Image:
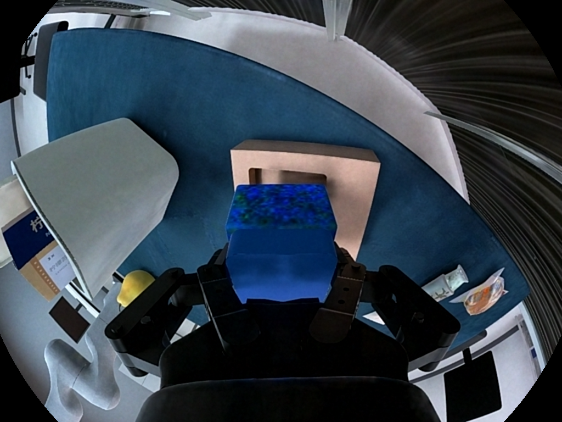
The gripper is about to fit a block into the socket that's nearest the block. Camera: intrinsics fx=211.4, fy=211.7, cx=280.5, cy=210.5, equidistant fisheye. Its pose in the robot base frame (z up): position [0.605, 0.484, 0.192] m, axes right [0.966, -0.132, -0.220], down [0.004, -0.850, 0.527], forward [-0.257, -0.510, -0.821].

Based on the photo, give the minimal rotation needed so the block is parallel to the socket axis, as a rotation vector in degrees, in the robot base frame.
[-8, -12, 0]
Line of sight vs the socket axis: 32.9°
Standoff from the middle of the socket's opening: 20.0 mm
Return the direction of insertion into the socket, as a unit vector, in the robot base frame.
[0.00, 0.00, -1.00]
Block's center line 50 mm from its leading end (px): (281, 270)
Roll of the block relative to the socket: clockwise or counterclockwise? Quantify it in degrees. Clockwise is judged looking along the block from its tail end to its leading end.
Clockwise, 0.6°
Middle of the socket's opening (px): (286, 205)
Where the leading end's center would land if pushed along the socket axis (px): (285, 205)
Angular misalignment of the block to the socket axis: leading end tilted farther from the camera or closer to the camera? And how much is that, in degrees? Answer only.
Closer, 2.4°
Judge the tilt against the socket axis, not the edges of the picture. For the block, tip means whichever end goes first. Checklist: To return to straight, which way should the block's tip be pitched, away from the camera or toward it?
The tip should be pitched 2.4° away from the camera.
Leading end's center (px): (280, 218)
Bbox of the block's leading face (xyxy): [235, 184, 326, 245]
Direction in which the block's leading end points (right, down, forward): [-0.01, -0.63, 0.77]
